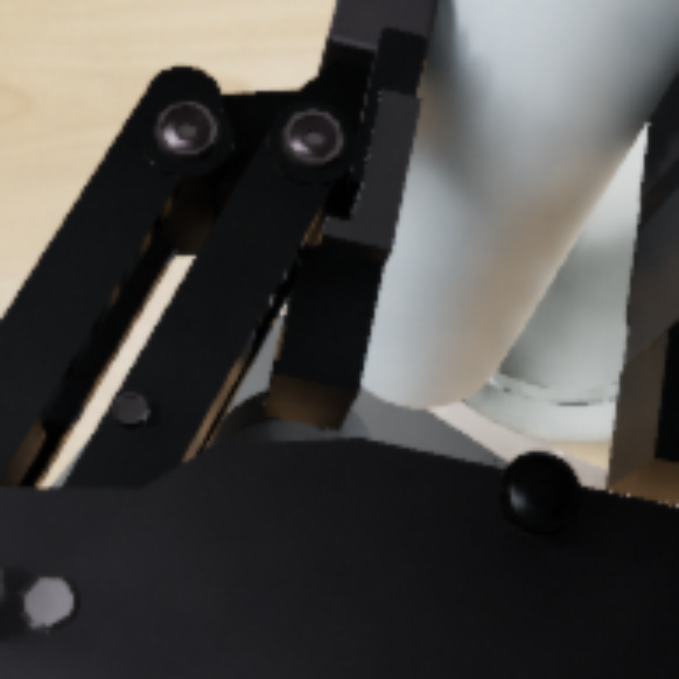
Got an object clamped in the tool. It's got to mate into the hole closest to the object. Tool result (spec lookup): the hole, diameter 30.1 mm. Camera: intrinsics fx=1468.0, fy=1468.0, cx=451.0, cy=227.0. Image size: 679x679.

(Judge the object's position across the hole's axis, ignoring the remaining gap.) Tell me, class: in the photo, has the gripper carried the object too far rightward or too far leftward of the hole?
It has carried it too far rightward.
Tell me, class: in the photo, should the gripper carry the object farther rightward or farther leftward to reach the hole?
It should carry it farther leftward.
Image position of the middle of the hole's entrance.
(294, 467)
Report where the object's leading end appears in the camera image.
(417, 328)
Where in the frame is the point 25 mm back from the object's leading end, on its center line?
(454, 247)
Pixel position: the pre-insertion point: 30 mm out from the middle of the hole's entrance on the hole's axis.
(314, 408)
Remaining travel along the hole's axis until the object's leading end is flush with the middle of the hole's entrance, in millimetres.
66 mm
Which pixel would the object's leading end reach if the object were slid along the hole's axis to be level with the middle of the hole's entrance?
(349, 475)
